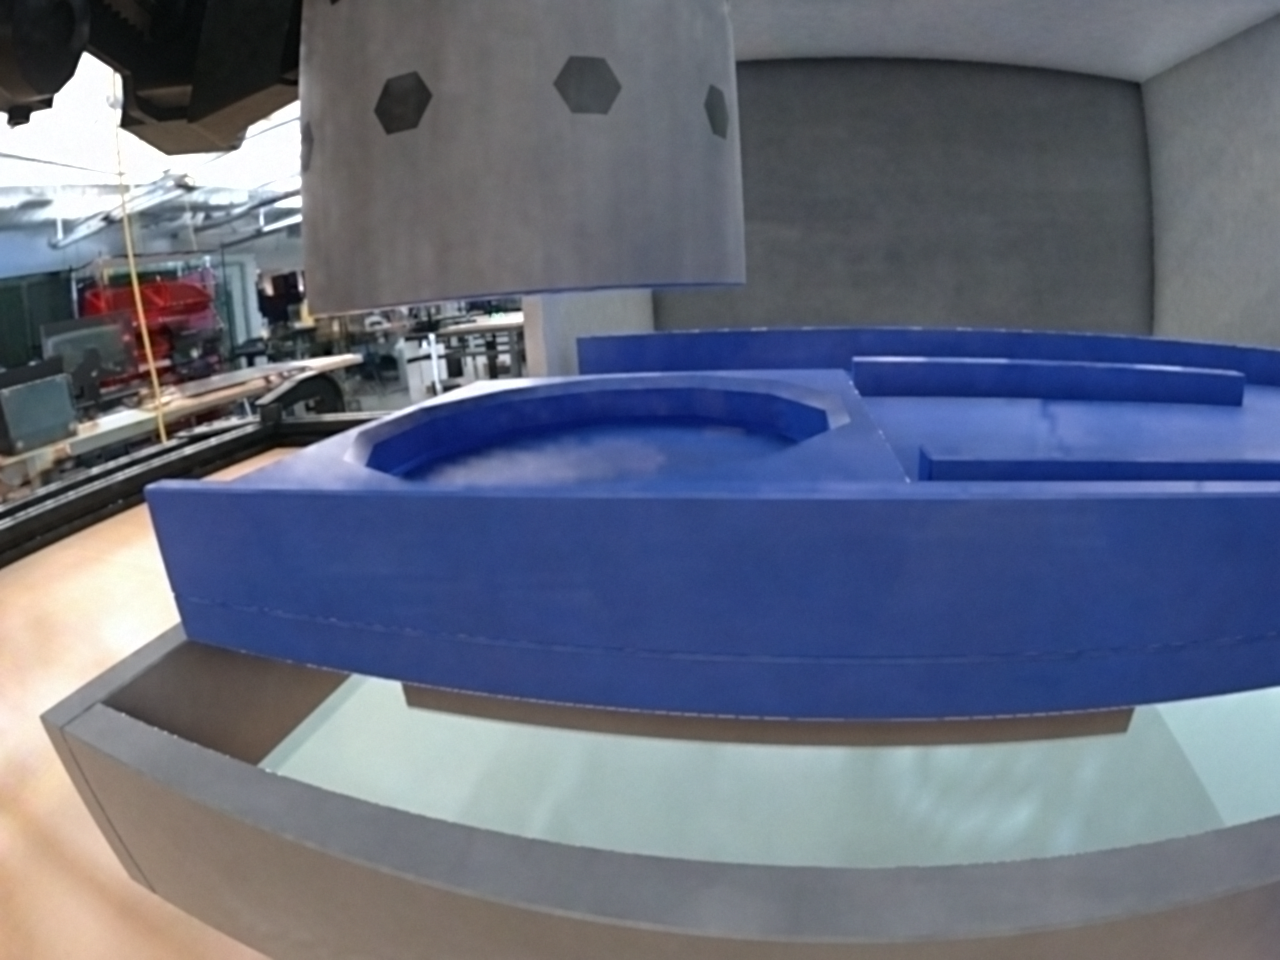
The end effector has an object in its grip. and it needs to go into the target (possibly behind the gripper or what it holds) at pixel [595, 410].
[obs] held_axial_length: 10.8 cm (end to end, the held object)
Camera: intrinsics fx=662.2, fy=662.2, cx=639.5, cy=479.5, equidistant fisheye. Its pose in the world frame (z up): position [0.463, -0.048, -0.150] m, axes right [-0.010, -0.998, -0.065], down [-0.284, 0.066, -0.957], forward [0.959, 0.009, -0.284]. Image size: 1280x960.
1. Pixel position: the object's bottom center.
(526, 295)
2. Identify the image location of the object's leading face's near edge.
(512, 295)
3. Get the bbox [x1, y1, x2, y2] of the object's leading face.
[308, 285, 745, 318]
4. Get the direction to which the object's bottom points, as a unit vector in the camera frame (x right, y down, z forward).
[0.04, 0.96, 0.28]
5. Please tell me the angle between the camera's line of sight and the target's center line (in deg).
80 degrees
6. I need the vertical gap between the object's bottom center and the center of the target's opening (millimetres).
16.3 mm
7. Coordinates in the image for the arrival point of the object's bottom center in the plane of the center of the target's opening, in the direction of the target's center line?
(537, 413)
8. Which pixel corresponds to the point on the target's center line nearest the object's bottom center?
(586, 290)
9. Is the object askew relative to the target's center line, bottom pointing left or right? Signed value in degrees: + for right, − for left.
-1
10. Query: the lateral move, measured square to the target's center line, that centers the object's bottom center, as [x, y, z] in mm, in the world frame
[-1.1, -8.1, 0.0]
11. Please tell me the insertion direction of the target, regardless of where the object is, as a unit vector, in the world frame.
[0.00, 0.00, -1.00]
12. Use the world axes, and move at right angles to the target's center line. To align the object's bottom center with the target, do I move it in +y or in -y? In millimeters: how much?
-y, 8.1 mm
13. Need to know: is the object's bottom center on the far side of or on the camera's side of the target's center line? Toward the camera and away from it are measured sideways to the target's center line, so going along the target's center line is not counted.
far side
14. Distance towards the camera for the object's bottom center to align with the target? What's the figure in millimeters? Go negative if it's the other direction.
2.0
